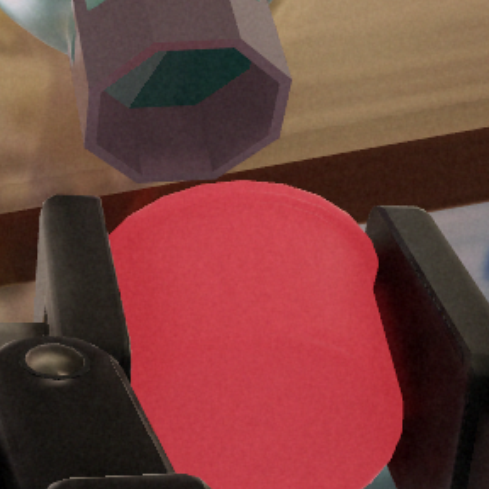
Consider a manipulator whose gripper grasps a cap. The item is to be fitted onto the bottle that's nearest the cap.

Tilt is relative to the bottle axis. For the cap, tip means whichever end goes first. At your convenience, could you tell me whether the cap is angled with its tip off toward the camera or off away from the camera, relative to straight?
Away
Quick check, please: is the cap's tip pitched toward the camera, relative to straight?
No
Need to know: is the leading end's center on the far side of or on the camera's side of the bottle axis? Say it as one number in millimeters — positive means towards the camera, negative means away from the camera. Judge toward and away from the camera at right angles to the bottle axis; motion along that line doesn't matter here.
-3.9
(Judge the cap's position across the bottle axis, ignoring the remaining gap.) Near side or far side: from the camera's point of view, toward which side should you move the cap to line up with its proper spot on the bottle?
Near side
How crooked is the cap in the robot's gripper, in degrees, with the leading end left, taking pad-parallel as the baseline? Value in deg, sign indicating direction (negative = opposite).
0
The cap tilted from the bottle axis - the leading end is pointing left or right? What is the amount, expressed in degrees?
3 degrees right
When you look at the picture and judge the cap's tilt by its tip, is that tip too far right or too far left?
The tip is too far right.
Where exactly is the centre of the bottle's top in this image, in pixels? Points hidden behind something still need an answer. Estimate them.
(185, 114)
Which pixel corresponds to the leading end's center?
(230, 292)
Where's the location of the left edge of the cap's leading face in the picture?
(85, 320)
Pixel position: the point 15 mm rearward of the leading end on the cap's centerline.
(247, 394)
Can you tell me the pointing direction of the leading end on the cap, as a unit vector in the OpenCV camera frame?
[0.01, -0.60, 0.80]
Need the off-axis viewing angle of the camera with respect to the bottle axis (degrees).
47
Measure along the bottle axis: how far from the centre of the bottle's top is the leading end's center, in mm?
24.0 mm
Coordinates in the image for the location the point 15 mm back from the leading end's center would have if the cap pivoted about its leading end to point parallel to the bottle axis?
(259, 407)
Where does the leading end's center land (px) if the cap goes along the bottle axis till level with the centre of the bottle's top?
(190, 136)
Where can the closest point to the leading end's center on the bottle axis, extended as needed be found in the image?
(225, 271)
